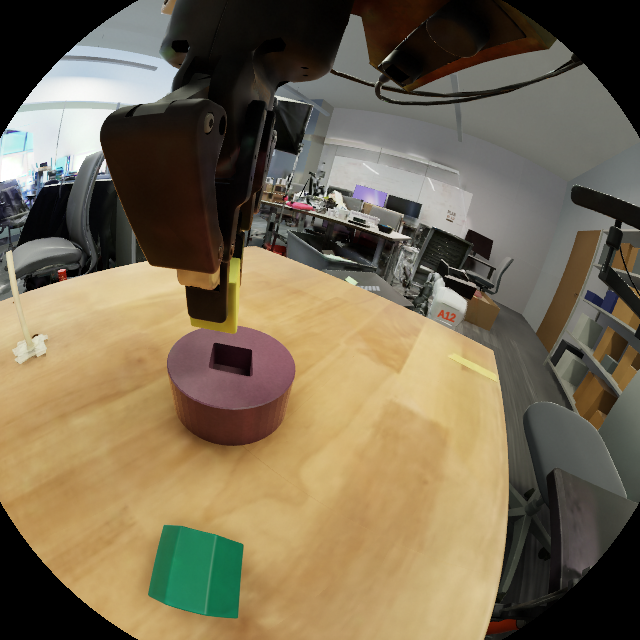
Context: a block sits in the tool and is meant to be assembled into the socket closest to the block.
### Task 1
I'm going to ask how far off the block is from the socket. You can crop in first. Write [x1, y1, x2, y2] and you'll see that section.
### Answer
[150, 290, 270, 410]
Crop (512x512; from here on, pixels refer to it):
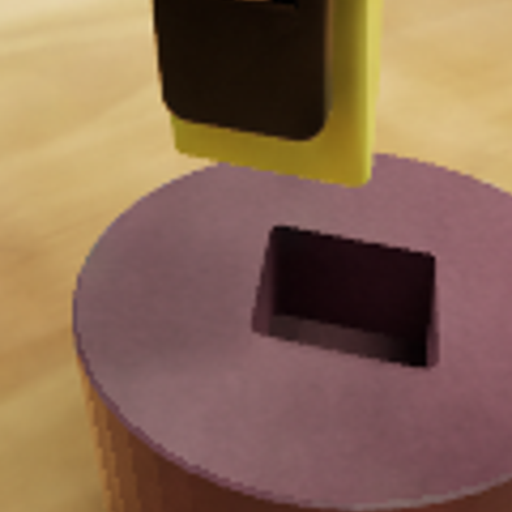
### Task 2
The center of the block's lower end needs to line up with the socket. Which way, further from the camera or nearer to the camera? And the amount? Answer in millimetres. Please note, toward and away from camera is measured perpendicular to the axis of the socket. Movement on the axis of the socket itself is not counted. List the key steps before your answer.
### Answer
Lower end at [282, 108], socket at [347, 292]
Gap along the axis ≈ 34.8 mm
Pushed straight in, it lands at [277, 297]
Its miss has a component of 8.1 px nearer to the camera
Scale that way ≈ 3.85 px/mm
Offset = 8.1 / 3.85 = 2.1 mm
Answer: 2.1 mm further
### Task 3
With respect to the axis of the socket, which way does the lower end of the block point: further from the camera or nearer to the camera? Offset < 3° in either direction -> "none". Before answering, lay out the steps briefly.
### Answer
Lower end at [282, 108]
10 mm back along its center line: [279, 52]
If it were straight, that would be at [285, 46]
The difference has a component of 5.4 px nearer to the camera
At about 3.19 px/mm, that's 5.4 / 3.19 = 1.7 mm
Its rear end leans asin(1.7 / 10) = 10° that way, so its lower end points further from the camera
Answer: Further
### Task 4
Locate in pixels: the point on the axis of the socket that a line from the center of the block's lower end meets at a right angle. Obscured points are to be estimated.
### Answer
[360, 107]
